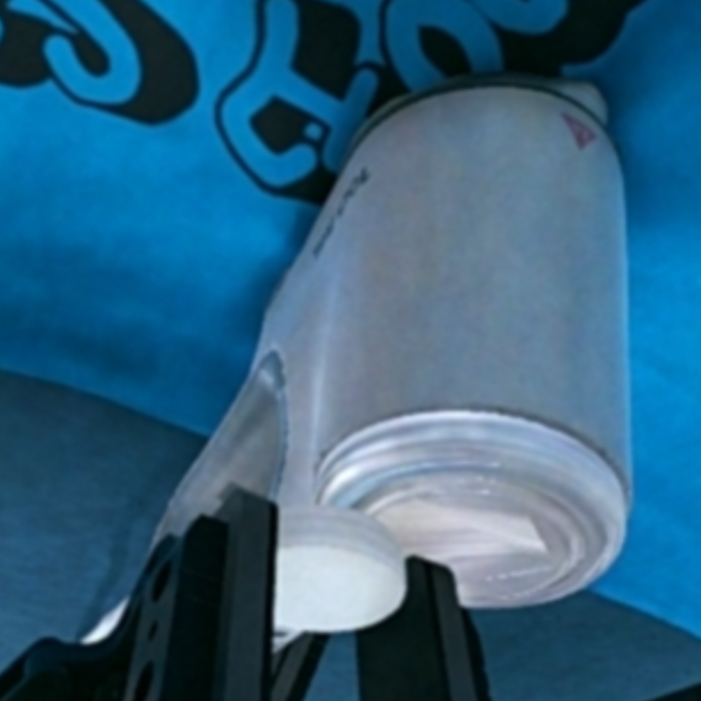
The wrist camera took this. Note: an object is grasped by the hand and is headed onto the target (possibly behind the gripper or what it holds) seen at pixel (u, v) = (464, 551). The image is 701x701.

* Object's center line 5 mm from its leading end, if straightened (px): (315, 574)
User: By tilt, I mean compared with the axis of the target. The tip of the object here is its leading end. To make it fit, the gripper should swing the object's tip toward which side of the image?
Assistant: Right
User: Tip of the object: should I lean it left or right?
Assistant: Right.
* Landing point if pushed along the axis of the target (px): (322, 528)
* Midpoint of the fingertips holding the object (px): (320, 588)
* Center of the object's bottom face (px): (319, 547)
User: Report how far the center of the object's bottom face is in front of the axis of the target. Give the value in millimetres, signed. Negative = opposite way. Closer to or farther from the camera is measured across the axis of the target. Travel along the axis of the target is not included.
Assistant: 2
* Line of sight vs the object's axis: 60°
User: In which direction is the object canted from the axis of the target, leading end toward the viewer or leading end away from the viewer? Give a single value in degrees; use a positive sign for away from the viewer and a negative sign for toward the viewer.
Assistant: 2
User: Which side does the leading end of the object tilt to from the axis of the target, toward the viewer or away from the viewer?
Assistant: Away
